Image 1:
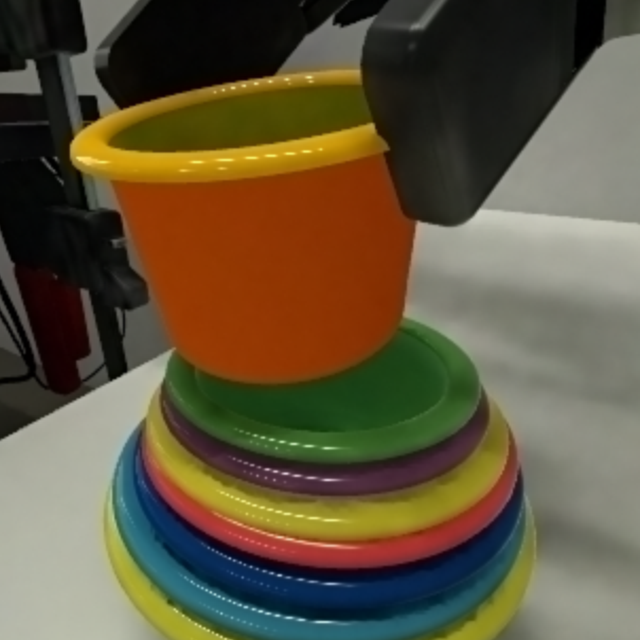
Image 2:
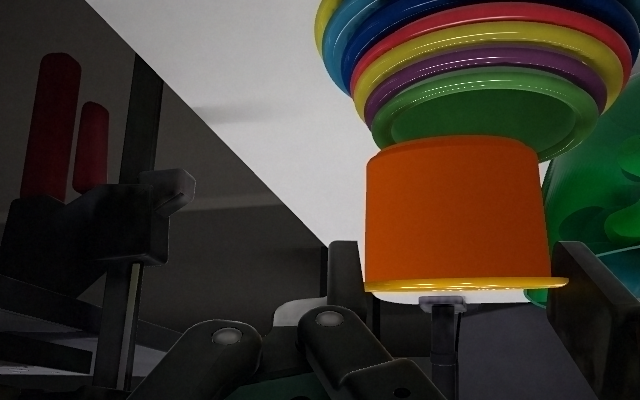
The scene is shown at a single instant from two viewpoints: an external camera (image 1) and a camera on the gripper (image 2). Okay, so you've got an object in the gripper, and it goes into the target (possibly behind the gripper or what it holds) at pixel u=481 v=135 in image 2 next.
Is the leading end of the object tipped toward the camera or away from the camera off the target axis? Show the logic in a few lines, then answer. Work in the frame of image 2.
If it were straight, the object would be seen about 66° from end-on
It's seen about 78° from end-on
Its tail end leans 78 - 66 = 12° away from the camera, so its leading end points toward the camera
Answer: Toward
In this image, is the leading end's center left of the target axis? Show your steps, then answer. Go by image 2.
Leading end at (449, 153), target at (481, 135)
Gap along the axis ≈ 4.5 mm
Pushed straight in, it lands at (448, 136)
Its miss has a component of 32.4 px left
Scale that way ≈ 4.06 px/mm
Offset = 32.4 / 4.06 = 8.0 mm
Answer: Yes
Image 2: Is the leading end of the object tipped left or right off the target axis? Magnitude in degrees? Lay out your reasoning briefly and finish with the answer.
Leading end at (449, 153)
30 mm back along its center line: (455, 273)
If it were straight, that would be at (453, 269)
The difference has a component of 1.2 px right
At about 4.24 px/mm, that's 1.2 / 4.24 = 0.3 mm
Its tail end leans asin(0.3 / 30) = 1° that way, so its leading end points left
Answer: Left, 1°
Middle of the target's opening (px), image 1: (319, 353)
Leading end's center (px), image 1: (285, 319)
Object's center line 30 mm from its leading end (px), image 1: (264, 136)
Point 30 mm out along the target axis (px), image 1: (330, 167)
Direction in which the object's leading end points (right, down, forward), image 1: [0.11, 0.74, 0.67]
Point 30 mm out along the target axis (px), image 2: (487, 250)
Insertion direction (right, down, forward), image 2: [0.03, -0.94, 0.34]
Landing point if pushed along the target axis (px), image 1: (284, 341)
